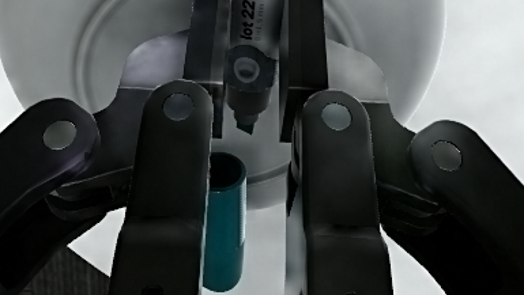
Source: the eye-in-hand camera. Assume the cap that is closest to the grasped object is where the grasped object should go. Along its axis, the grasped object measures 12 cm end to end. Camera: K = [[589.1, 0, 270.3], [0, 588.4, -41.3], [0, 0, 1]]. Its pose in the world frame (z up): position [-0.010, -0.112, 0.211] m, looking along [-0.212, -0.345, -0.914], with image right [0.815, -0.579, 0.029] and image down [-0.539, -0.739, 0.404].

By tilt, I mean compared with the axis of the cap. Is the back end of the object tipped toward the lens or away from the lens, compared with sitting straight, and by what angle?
Toward the lens, 12°
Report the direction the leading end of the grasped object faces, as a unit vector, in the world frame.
[-0.63, -0.75, -0.20]
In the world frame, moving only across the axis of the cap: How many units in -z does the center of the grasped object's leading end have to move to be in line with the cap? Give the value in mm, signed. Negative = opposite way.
+0.4
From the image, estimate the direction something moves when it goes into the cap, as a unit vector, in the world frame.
[-0.65, -0.76, 0.02]
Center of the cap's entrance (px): [218, 170]
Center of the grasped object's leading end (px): [247, 129]
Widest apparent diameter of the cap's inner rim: 47 px
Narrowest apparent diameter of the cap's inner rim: 33 px
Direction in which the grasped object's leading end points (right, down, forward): [-0.08, 0.81, 0.57]
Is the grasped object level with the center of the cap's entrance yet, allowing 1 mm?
No
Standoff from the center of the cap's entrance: 15.7 mm
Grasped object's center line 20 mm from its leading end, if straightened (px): [252, 69]
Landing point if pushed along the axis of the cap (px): [244, 172]
